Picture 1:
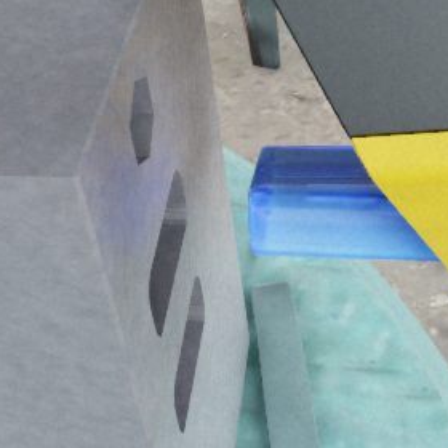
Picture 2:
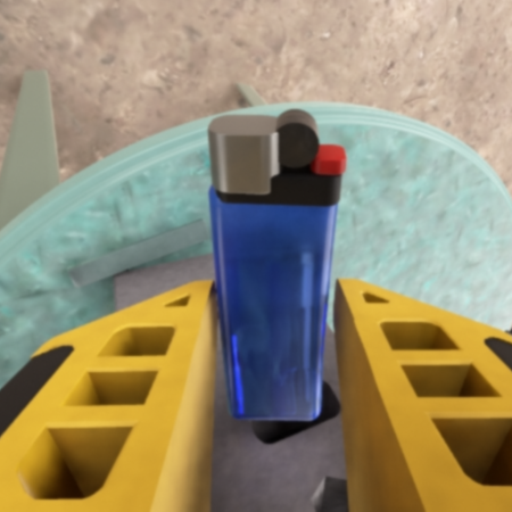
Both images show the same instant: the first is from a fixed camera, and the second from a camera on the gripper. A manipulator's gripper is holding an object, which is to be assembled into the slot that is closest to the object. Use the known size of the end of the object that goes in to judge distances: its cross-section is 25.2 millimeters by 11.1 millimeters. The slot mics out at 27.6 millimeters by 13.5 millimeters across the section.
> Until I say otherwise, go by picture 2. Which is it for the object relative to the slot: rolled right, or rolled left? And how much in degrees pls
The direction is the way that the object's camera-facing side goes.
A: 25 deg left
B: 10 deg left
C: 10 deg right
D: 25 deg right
A
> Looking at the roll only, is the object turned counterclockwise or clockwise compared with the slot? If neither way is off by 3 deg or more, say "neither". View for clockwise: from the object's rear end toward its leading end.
clockwise
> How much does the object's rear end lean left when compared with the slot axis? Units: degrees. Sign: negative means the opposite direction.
0
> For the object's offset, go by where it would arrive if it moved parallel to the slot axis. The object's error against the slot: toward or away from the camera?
Toward
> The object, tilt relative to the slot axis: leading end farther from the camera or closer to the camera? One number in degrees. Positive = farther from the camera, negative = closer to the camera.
2
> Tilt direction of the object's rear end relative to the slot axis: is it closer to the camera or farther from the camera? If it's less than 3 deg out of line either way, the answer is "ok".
ok
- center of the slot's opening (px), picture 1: [169, 247]
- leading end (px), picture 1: [255, 197]
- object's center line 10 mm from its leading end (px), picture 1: [323, 197]
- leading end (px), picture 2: [274, 402]
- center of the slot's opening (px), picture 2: [295, 410]
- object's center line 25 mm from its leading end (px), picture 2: [275, 338]
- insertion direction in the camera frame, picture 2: [-0.01, 0.89, 0.45]
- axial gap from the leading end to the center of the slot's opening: 12.6 mm
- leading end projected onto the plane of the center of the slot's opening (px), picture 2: [273, 430]
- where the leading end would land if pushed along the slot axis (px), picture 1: [174, 195]
